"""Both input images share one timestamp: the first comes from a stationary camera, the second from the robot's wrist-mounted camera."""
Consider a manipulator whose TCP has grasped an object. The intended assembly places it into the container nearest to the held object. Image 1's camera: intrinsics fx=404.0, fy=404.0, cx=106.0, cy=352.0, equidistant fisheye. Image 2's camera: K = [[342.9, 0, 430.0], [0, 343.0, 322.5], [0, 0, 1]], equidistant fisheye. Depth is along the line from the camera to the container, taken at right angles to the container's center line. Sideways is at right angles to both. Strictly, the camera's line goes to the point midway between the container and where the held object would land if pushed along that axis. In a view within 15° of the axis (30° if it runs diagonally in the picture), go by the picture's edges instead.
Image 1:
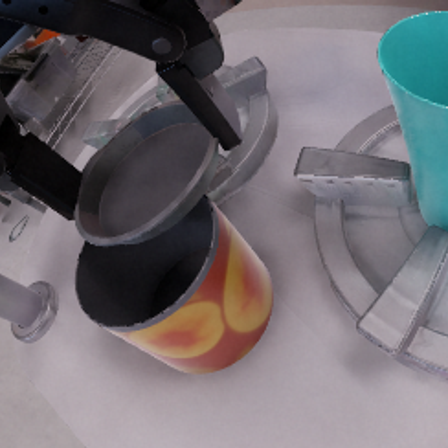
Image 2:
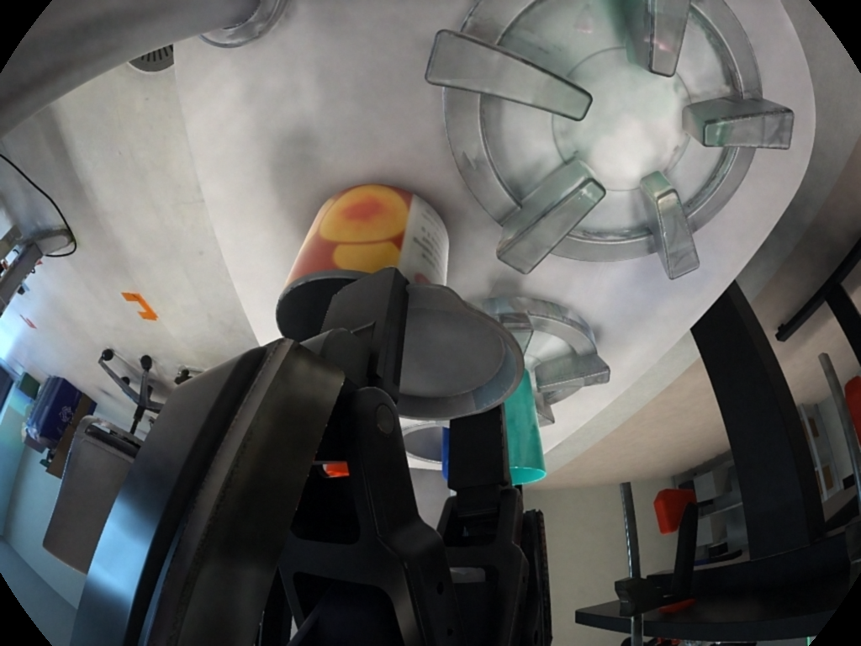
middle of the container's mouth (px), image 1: (137, 247)
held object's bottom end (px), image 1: (154, 179)
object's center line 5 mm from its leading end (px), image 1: (145, 172)
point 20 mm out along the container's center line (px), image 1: (101, 219)
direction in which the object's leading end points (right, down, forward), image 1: [0.69, 0.32, 0.65]
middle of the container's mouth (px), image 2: (355, 337)
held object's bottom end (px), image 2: (424, 352)
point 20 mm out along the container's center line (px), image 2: (345, 385)
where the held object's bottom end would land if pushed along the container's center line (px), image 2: (425, 337)
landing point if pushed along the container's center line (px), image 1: (163, 189)
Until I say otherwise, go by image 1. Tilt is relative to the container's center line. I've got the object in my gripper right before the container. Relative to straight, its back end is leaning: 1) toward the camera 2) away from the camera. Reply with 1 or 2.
2
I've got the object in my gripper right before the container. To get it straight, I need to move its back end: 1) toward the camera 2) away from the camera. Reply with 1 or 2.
1
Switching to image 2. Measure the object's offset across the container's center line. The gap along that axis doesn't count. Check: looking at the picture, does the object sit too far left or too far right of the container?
Too far right
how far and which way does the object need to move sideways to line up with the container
24.7 mm left
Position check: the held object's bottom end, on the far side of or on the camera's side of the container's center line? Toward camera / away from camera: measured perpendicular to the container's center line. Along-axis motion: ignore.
camera's side
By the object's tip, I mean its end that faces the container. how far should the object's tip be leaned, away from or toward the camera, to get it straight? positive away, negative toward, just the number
-5°
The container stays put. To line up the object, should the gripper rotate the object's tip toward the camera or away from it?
Rotate the tip 5° toward the camera.
